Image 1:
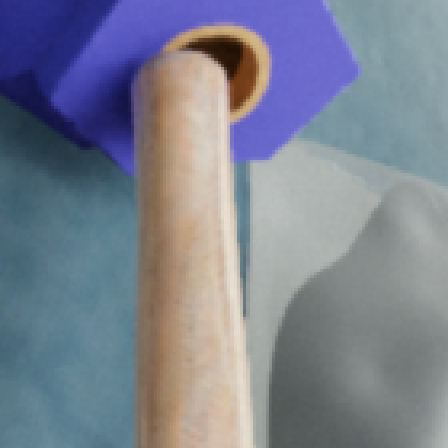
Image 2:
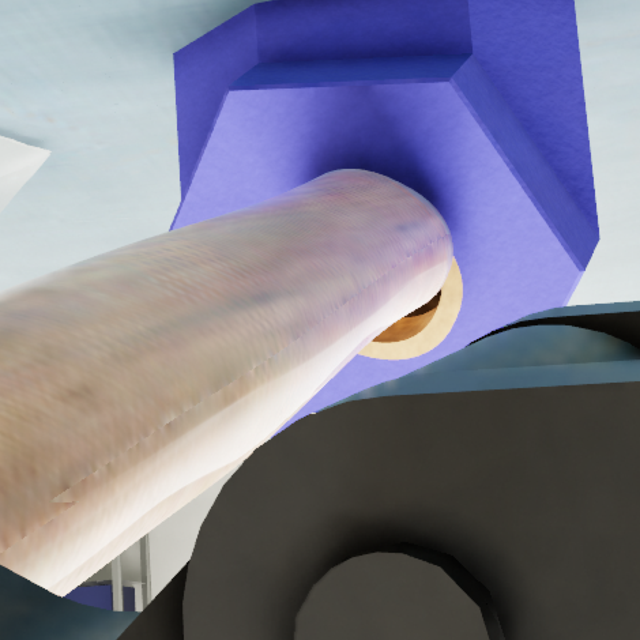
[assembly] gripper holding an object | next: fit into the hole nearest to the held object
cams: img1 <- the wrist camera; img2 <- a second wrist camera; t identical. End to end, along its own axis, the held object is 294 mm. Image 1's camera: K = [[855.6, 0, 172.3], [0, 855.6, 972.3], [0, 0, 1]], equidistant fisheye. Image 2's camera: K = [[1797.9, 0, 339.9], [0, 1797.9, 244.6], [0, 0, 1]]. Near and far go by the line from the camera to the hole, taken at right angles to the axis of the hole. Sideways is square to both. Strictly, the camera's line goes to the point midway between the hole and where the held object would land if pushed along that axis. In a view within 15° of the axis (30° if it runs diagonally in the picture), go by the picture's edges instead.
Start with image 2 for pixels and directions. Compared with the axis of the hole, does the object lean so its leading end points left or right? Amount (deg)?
Left, 4 deg
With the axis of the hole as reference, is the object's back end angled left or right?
Right
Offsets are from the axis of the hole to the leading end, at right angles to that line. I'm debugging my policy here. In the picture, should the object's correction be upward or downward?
Downward
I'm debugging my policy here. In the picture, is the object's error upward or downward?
Upward
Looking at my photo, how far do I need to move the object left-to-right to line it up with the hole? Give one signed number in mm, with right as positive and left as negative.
-3.1 mm
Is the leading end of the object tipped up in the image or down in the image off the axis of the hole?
Down
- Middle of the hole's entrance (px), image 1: (210, 79)
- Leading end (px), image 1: (180, 87)
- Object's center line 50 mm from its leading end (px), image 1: (185, 226)
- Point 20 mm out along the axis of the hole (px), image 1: (236, 126)
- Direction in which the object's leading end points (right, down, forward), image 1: [-0.02, -0.99, -0.14]
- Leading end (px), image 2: (373, 239)
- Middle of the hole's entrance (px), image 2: (358, 273)
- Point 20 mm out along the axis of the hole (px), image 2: (323, 318)
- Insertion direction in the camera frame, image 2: [0.28, -0.34, 0.90]
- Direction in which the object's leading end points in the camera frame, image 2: [0.21, -0.11, 0.97]
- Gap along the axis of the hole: 0.23 cm
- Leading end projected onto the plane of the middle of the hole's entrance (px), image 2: (376, 234)
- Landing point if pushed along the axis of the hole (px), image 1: (177, 82)
